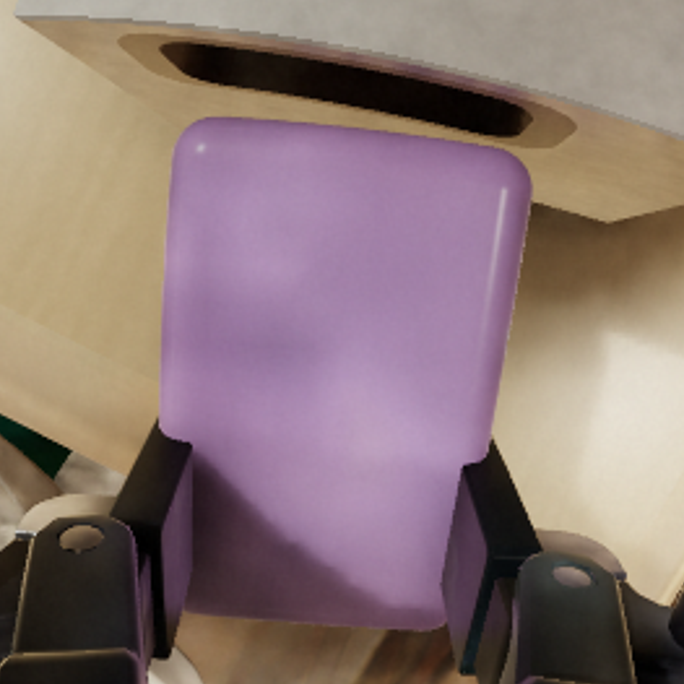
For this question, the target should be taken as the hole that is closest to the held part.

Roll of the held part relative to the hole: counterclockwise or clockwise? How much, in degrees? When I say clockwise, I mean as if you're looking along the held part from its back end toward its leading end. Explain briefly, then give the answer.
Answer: Across its leading end, its midline runs from (196, 116) to (515, 152)
Matched to the hole, that would run from (200, 117) to (518, 151)
So it's rolled about 6° clockwise
So: 6° clockwise

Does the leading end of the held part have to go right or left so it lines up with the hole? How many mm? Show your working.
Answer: Leading end at (357, 129), hole at (344, 87)
Gap along the axis ≈ 5.8 mm
Pushed straight in, it lands at (366, 91)
Its miss has a component of 22.6 px right
Scale that way ≈ 7.09 px/mm
Offset = 22.6 / 7.09 = 3.2 mm
So: 3.2 mm left

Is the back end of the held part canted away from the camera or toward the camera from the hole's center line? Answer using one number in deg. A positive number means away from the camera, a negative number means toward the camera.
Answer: +8
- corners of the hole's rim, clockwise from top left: (146, 38), (542, 110), (512, 142), (190, 81)
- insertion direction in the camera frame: [0.22, -0.95, -0.23]
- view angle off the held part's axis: 87°
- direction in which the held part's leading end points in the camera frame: [0.13, -0.92, -0.38]
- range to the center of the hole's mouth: 10.5 cm
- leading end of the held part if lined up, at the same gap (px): (335, 124)
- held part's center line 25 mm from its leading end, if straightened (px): (319, 300)
